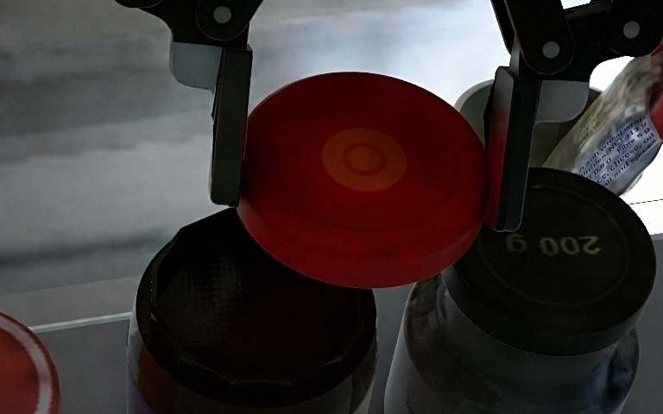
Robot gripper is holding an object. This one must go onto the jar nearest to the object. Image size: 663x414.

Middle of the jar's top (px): [258, 290]
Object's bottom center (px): [359, 188]
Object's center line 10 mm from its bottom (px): [363, 161]
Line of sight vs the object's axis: 42 deg
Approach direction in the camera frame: [-0.11, 0.64, 0.76]
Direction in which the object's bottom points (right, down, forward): [-0.10, 0.65, 0.75]
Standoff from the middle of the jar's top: 32.4 mm
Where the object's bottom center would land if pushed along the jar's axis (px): [344, 267]
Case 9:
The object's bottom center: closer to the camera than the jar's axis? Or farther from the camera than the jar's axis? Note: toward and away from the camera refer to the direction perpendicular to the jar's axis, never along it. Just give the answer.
Farther
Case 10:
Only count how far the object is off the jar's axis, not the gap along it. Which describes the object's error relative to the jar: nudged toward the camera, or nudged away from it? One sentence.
It's nudged away from the camera.
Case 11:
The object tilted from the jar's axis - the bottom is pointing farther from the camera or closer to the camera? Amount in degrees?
Closer, 1 deg
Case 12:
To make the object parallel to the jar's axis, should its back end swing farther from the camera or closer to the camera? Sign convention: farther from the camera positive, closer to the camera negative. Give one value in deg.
-1
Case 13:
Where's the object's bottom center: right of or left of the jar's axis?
Right
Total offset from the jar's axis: 24.6 mm
